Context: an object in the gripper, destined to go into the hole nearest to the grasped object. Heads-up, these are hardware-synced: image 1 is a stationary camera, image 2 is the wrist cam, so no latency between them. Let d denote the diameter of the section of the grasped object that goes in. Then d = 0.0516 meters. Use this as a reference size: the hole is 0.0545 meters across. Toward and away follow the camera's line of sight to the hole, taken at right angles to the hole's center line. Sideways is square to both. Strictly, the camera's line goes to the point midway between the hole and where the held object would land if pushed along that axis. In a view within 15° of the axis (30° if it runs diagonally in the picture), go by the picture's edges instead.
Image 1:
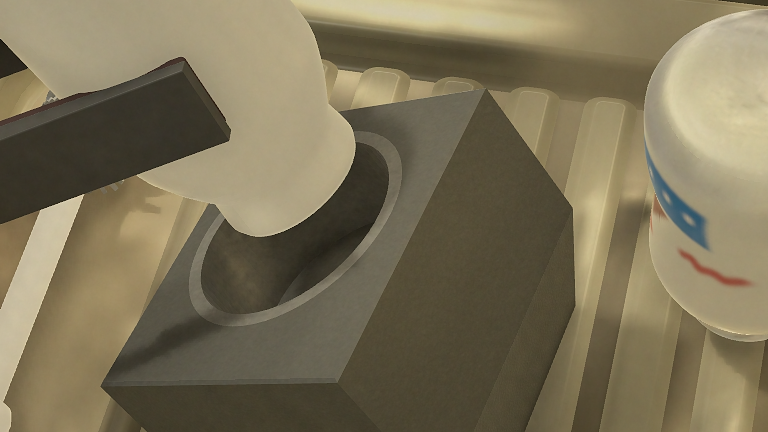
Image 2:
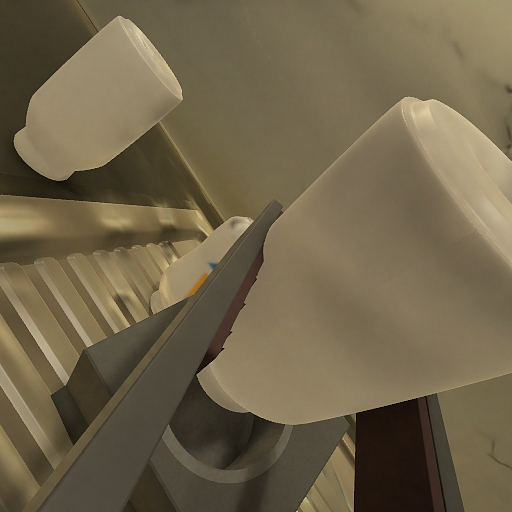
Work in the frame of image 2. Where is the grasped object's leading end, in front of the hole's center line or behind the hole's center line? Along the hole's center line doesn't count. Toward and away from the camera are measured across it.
Behind

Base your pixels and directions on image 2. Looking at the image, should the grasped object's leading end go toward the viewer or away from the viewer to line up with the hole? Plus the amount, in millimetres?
2.5 mm toward

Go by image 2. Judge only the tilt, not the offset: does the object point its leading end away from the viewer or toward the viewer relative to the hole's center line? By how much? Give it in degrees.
1° away

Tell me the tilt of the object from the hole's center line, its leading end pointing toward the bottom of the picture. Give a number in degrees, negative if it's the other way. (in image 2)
-1
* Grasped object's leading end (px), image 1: (294, 179)
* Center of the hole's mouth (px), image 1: (293, 225)
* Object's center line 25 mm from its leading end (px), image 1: (231, 109)
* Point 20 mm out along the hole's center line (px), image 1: (244, 169)
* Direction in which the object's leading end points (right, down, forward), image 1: [0.55, 0.64, 0.54]
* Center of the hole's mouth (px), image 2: (230, 387)
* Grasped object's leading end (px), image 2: (236, 360)
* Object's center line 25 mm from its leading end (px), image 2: (273, 338)
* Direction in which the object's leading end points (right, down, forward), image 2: [-0.52, 0.51, 0.68]
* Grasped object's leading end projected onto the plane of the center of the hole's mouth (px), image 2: (226, 367)
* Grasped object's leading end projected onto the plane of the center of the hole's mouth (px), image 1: (314, 203)
